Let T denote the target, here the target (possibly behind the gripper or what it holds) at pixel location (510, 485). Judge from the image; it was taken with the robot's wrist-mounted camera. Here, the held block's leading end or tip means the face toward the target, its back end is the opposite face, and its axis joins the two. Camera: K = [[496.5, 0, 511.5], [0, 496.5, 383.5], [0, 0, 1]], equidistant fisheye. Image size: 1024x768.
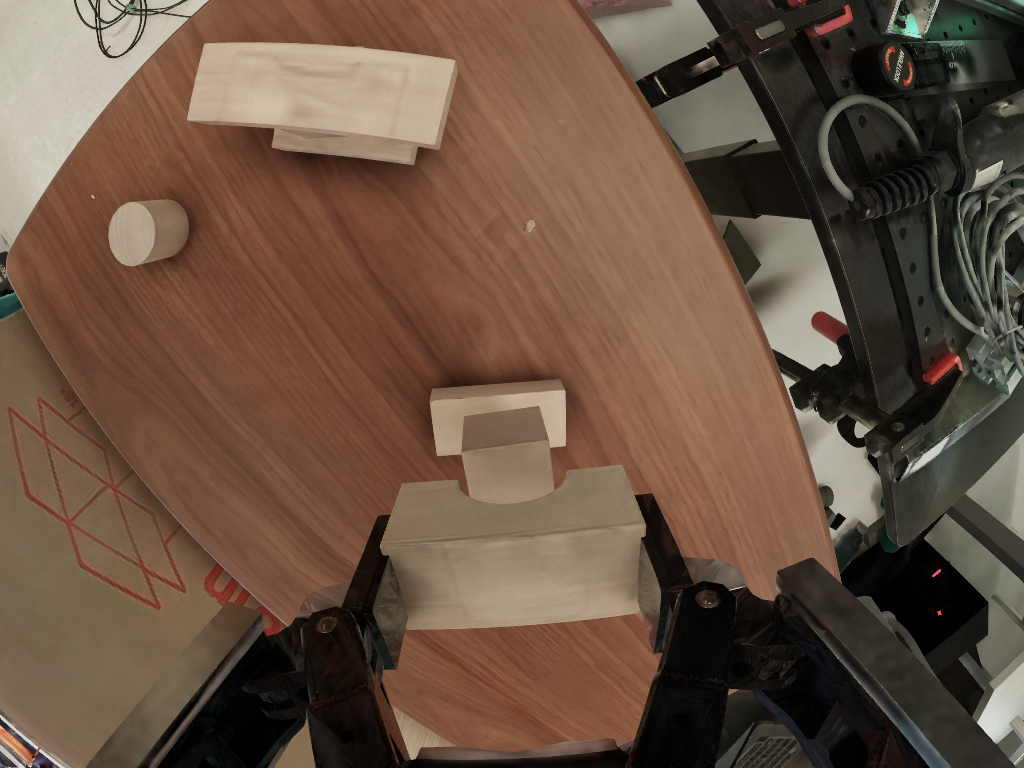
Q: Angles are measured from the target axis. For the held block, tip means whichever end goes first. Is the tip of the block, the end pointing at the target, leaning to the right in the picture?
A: Yes
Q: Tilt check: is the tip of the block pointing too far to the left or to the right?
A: right
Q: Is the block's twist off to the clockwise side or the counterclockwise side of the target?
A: clockwise
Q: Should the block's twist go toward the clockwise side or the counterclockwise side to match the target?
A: counterclockwise
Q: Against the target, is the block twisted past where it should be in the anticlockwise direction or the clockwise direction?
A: clockwise
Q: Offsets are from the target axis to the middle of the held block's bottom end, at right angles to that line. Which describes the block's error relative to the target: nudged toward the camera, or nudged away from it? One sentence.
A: It's nudged toward the camera.
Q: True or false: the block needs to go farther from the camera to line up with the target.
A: True
